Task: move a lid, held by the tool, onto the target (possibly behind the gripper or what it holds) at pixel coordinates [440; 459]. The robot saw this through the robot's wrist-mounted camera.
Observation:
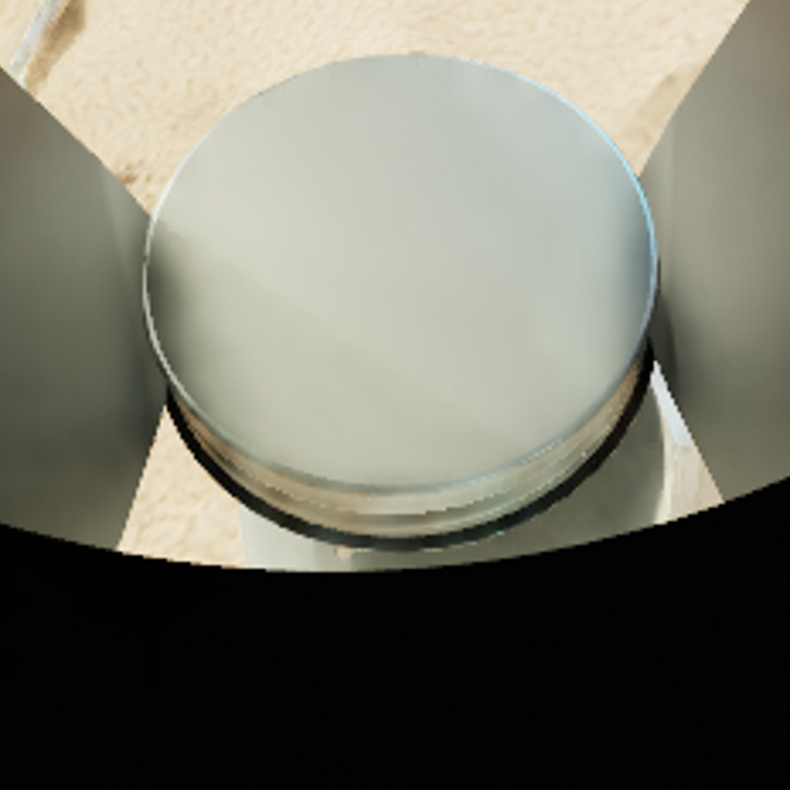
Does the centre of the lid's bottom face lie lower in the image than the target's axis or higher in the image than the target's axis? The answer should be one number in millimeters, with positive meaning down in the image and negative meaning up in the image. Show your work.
Lower end at (406, 309), target at (440, 459)
Gap along the axis ≈ 6.2 mm
Pushed straight on, it lands at (428, 339)
Its miss has a component of 122.0 px up in the image
Scale that way ≈ 10.39 px/mm
Offset = 122.0 / 10.39 = 11.7 mm
Final answer: -11.7
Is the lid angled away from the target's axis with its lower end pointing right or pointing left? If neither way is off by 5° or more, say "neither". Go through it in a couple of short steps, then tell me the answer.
Lower end at (406, 309)
10 mm back along its center line: (400, 248)
If it were straight, that would be at (367, 253)
The difference has a component of 31.5 px right
At about 11.84 px/mm, that's 31.5 / 11.84 = 2.7 mm
Its back end leans asin(2.7 / 10) = 16° that way, so its lower end points left
Final answer: Left
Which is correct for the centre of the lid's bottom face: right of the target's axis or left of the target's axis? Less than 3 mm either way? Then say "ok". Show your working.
Lower end at (406, 309), target at (440, 459)
Gap along the axis ≈ 6.2 mm
Pushed straight on, it lands at (428, 339)
Its miss has a component of 14.3 px left
Scale that way ≈ 10.78 px/mm
Offset = 14.3 / 10.78 = 1.3 mm
Final answer: ok
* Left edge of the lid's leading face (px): (157, 308)
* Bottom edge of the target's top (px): (437, 697)
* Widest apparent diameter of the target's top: 453 px
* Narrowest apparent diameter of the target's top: 405 px
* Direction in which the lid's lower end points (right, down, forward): [0.01, 0.54, 0.84]
